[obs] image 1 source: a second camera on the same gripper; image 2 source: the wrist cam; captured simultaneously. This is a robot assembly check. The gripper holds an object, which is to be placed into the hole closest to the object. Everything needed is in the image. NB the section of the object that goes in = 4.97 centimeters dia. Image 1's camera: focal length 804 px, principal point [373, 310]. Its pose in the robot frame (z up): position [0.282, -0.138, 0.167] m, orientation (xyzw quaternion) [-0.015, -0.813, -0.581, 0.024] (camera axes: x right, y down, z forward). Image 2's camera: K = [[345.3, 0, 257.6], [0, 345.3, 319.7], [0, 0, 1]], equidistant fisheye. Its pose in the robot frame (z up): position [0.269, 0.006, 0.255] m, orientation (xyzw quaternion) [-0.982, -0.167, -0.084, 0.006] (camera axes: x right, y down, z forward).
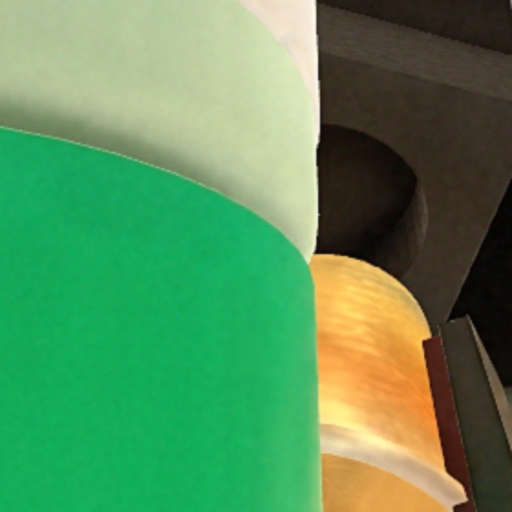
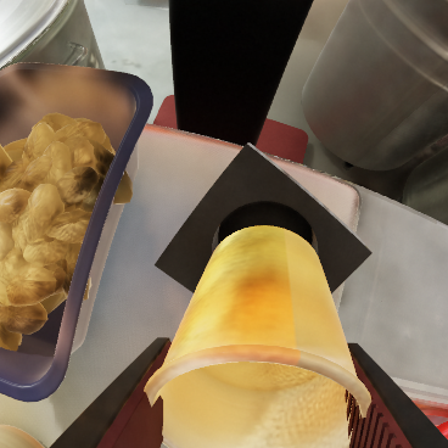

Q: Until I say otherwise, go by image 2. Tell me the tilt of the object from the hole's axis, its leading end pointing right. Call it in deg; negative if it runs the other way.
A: 1.0
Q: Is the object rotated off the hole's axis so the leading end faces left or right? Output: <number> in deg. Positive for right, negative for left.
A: 1.0
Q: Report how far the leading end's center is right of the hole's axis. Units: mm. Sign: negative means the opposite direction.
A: 0
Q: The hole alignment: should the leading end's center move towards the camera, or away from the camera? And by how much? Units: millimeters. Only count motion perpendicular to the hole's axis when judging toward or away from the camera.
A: Away, 5 mm
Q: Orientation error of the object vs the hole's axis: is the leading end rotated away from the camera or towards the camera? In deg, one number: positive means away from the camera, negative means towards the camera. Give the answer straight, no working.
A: -12.2
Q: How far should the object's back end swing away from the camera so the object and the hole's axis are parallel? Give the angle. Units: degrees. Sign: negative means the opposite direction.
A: -12.2
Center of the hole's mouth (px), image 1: [317, 224]
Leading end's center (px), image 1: [325, 346]
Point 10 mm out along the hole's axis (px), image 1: [317, 247]
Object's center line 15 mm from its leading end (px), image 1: [320, 385]
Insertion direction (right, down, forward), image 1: [-0.05, -0.64, 0.77]
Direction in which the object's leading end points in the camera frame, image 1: [0.01, -0.47, 0.88]
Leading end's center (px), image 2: [265, 273]
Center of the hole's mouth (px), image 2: [264, 253]
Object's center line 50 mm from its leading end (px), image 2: [259, 369]
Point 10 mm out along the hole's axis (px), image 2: [264, 260]
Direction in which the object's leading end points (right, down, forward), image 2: [0.05, -0.67, 0.74]
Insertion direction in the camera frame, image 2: [0.03, -0.50, 0.86]
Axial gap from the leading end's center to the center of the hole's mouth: 40 mm
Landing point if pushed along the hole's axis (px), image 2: [265, 244]
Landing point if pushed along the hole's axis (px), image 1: [324, 240]
